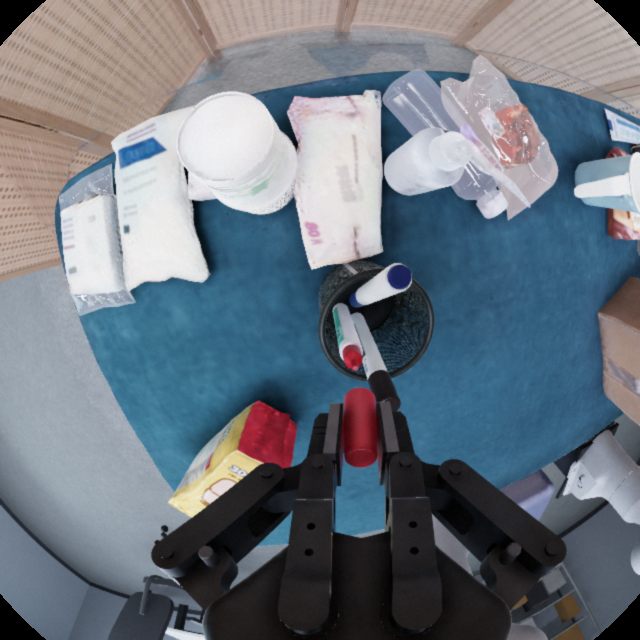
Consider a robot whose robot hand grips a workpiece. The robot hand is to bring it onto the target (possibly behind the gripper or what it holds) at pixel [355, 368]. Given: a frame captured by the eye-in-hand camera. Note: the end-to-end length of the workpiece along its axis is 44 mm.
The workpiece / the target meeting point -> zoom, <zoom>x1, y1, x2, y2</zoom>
<zoom>310, 350, 410, 450</zoom>
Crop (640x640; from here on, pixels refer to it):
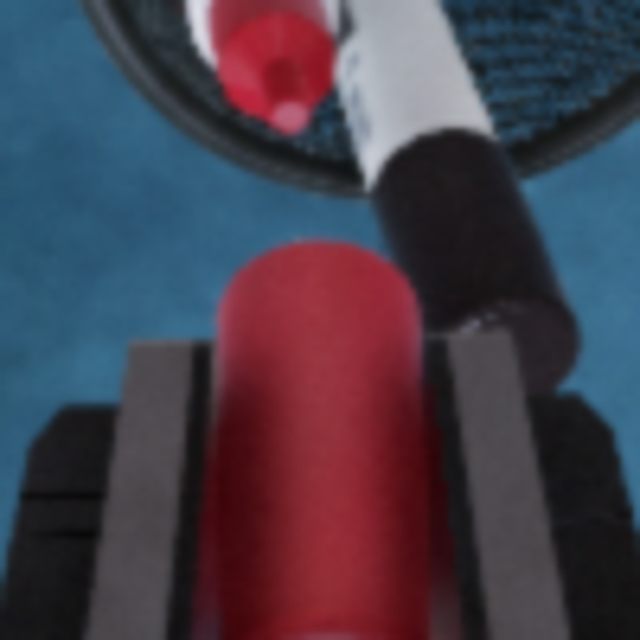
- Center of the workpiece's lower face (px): (317, 322)
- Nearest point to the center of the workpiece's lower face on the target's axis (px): (342, 268)
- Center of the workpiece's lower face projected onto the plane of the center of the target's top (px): (271, 166)
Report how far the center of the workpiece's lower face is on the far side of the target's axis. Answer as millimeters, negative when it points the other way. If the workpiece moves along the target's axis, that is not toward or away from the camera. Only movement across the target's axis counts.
4.7
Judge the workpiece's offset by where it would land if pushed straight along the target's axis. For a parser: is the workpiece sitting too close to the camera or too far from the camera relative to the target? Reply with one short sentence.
It is too far from the camera.
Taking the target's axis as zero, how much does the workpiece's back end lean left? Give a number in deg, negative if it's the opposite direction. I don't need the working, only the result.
8
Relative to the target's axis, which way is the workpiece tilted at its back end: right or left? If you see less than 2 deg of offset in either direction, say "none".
Left
